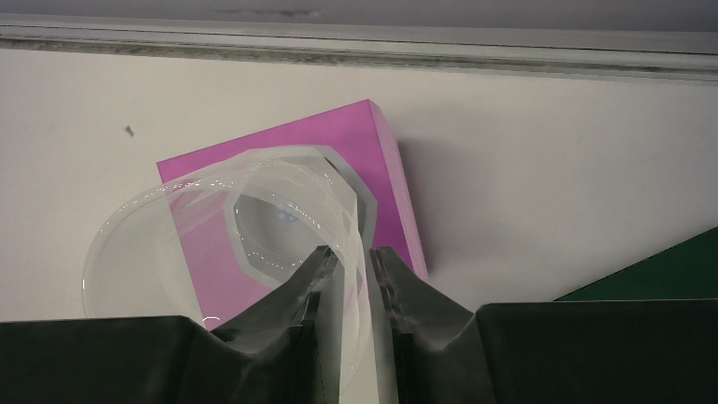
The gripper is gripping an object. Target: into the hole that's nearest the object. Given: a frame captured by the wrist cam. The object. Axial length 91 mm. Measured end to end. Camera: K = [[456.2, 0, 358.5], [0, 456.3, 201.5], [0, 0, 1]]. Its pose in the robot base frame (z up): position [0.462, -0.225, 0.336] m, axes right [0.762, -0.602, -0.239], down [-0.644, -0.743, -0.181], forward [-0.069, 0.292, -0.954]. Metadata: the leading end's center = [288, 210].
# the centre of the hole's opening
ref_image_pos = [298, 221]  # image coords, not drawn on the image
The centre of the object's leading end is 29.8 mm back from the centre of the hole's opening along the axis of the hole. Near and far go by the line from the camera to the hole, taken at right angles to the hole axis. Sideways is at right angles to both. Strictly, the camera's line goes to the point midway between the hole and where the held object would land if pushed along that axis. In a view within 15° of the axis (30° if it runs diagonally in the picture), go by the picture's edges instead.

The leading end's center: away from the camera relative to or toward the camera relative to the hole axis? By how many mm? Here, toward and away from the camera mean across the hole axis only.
Toward, 8.5 mm
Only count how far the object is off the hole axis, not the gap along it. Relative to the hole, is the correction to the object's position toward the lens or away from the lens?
Away from the lens
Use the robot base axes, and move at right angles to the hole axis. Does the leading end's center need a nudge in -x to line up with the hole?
Yes
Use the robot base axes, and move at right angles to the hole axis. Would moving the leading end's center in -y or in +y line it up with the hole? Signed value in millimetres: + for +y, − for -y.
-4.7
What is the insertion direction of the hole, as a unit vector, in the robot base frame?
[0.13, 0.27, -0.95]
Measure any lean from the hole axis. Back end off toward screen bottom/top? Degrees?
Toward screen bottom, 14°
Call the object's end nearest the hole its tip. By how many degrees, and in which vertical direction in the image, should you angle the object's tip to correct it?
14° down
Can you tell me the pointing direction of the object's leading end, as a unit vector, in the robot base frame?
[0.20, 0.49, -0.85]
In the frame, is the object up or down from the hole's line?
It's up from the line in the frame.
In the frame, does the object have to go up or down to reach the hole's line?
It has to go down in the frame.
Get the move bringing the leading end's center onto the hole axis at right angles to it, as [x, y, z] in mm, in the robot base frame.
[-10.1, -4.7, -2.8]
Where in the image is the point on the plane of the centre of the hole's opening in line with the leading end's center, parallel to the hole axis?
[306, 202]
